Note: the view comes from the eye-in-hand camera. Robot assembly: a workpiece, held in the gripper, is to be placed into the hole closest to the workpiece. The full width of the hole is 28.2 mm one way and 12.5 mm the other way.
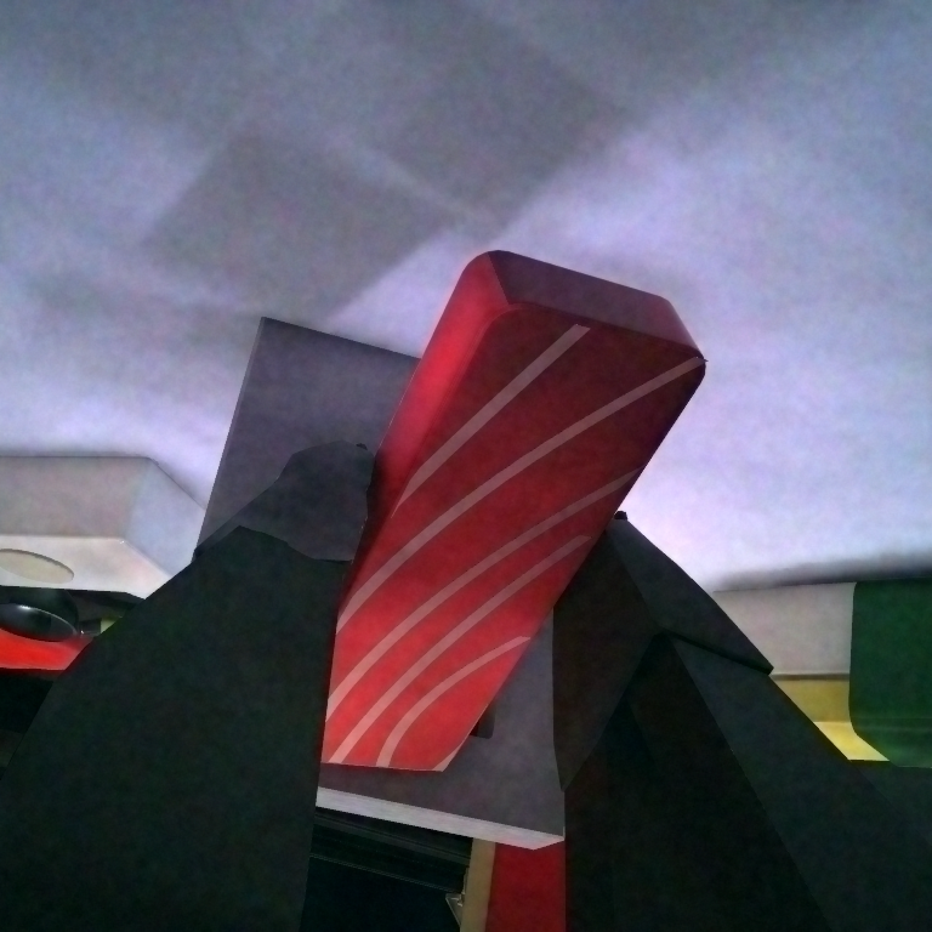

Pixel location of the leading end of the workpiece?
(354, 735)
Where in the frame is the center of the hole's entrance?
(410, 680)
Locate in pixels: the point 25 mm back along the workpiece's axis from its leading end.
(420, 618)
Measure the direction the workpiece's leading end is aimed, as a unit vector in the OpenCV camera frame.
[-0.40, 0.73, 0.55]
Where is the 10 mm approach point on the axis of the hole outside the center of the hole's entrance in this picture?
(424, 664)
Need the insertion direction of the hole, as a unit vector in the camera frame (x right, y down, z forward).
[-0.25, 0.40, 0.88]
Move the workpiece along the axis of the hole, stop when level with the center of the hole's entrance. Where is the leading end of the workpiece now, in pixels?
(344, 747)
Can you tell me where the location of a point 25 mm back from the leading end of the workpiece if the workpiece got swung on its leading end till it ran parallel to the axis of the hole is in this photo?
(386, 696)
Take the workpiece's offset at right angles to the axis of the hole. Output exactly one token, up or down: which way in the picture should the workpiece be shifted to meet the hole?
up
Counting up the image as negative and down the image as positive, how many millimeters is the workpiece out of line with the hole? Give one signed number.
+10.5 mm
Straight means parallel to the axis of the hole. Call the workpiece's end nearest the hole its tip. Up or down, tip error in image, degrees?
Down 26°
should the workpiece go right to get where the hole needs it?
yes
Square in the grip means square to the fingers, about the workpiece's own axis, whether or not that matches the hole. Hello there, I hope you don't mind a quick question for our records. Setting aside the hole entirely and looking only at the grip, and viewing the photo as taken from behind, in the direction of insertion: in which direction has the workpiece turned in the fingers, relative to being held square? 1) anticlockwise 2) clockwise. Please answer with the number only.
1
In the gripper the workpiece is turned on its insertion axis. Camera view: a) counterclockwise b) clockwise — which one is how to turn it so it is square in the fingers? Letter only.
b
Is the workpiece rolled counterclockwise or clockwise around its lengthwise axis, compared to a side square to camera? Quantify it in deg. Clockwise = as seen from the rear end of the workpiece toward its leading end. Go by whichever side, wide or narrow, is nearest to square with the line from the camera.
31° counterclockwise
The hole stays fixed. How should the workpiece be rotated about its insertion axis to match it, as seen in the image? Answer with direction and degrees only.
clockwise 12 degrees
